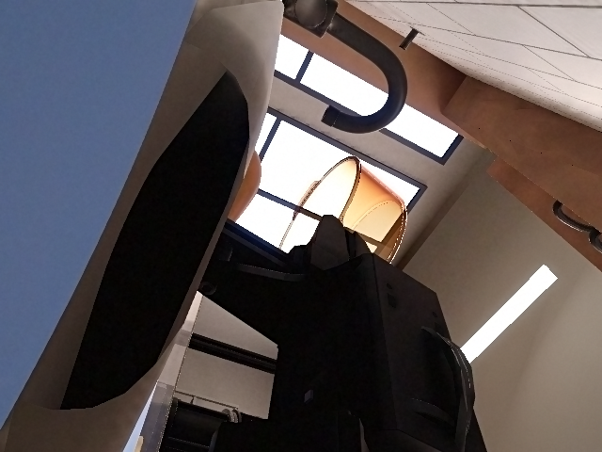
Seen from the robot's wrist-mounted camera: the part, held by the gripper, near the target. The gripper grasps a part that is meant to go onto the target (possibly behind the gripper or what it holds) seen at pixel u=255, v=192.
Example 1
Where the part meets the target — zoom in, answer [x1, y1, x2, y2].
[200, 80, 410, 290]
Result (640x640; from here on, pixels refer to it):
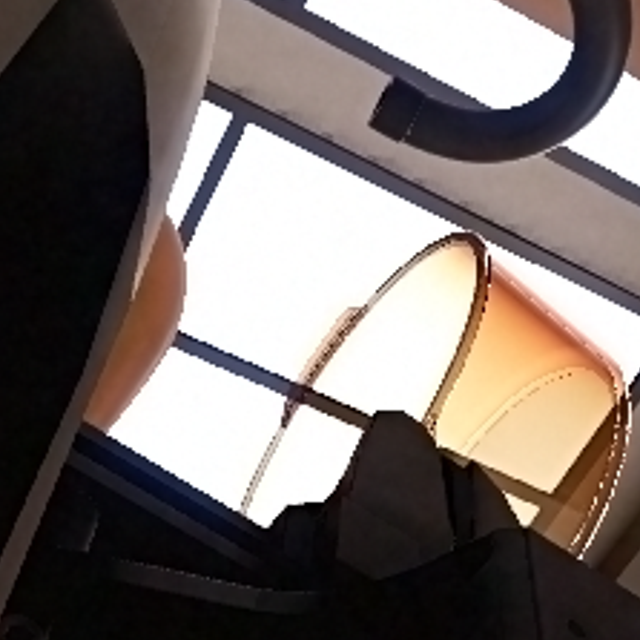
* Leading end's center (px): (341, 419)
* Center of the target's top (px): (169, 341)
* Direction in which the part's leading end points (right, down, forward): [-0.82, -0.51, -0.25]
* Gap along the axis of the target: 34 mm
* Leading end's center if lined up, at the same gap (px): (329, 411)
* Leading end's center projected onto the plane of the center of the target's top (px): (174, 347)

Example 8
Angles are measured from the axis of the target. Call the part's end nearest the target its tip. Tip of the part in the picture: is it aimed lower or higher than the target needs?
higher

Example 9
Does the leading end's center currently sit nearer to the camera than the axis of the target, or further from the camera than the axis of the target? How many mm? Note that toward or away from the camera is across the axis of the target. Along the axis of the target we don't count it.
Can't tell exactly from this view: somewhere between 26 mm nearer and 7 mm nearer. A closer look or another angle would help.
